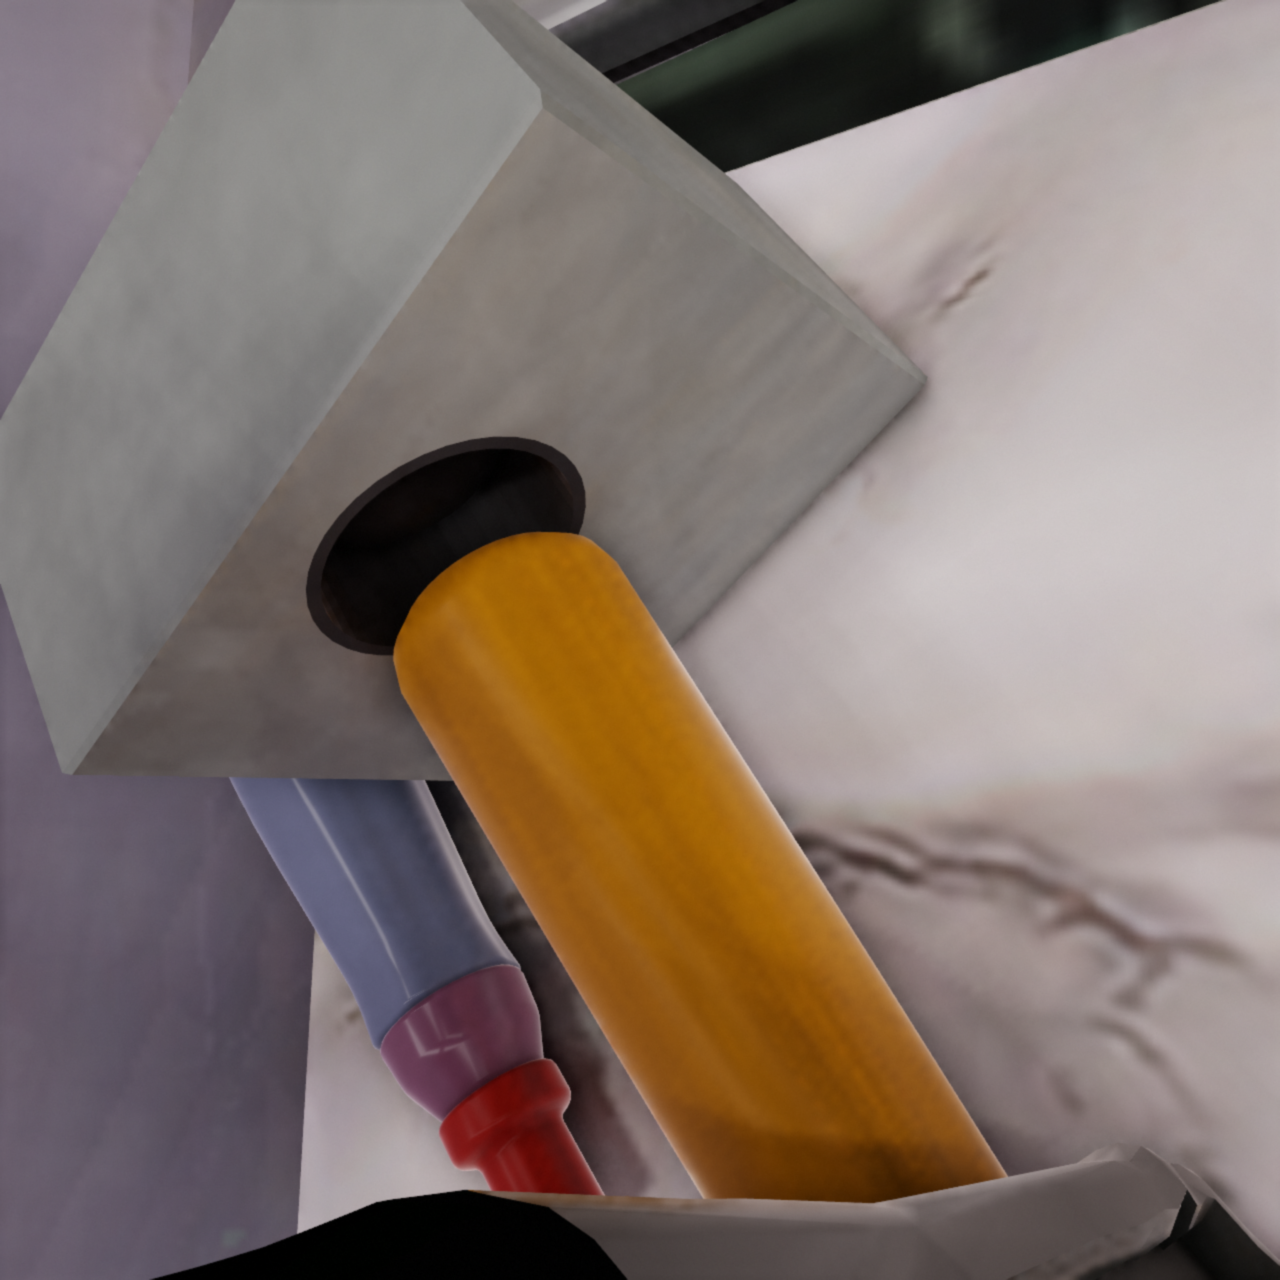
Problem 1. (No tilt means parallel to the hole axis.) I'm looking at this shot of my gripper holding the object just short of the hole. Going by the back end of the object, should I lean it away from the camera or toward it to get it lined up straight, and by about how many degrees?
Toward the camera, 4°
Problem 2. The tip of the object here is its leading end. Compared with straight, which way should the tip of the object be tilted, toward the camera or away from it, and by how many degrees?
Away from the camera, 4°
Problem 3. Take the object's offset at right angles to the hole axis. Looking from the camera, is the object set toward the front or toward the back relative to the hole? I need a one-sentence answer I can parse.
It is set toward the back.
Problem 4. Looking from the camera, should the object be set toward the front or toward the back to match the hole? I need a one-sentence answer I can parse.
It should be set toward the front.
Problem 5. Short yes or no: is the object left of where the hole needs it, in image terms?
No
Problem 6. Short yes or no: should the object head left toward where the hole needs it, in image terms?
Yes
